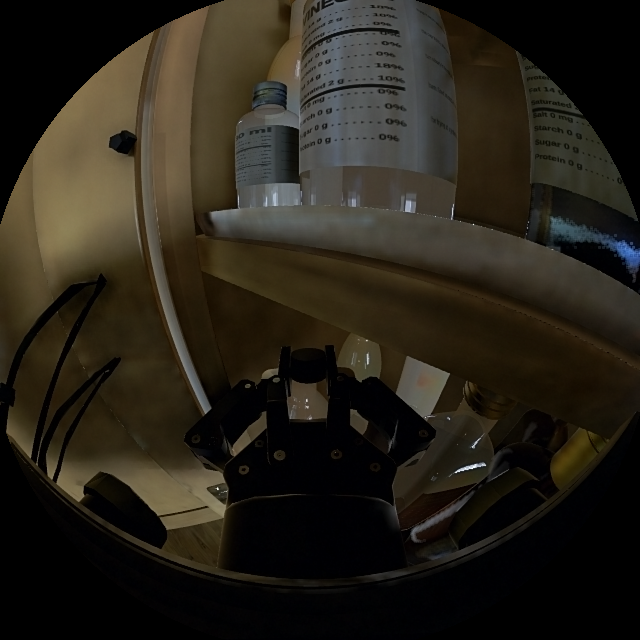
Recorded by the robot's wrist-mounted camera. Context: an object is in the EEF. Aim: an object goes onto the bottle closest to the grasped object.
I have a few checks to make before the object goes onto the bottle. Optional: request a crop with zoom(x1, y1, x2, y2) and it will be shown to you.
zoom(250, 320, 350, 420)
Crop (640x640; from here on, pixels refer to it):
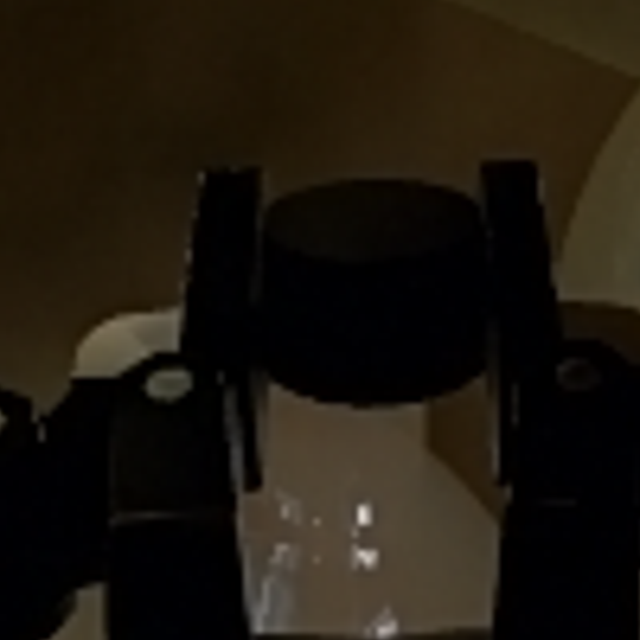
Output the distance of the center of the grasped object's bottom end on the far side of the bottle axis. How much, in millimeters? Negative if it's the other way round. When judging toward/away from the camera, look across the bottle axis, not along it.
0.1
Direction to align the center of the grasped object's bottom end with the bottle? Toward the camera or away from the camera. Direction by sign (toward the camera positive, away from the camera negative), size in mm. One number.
0.1
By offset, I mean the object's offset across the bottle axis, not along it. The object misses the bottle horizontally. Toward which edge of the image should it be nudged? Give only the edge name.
left
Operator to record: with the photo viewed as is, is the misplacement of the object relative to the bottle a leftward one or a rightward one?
Rightward
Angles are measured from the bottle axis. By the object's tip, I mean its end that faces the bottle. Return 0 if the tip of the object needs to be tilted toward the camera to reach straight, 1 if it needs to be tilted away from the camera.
1
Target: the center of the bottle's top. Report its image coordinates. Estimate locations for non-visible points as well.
[328, 383]
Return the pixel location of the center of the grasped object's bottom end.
[376, 353]
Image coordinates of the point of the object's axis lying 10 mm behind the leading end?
[373, 282]
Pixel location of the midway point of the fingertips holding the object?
[373, 228]
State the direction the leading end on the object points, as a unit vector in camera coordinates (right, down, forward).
[0.02, 0.97, 0.23]
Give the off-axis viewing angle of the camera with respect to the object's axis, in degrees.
63 degrees
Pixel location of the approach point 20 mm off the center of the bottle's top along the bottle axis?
[321, 266]
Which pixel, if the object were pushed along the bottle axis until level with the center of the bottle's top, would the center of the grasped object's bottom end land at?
[377, 380]
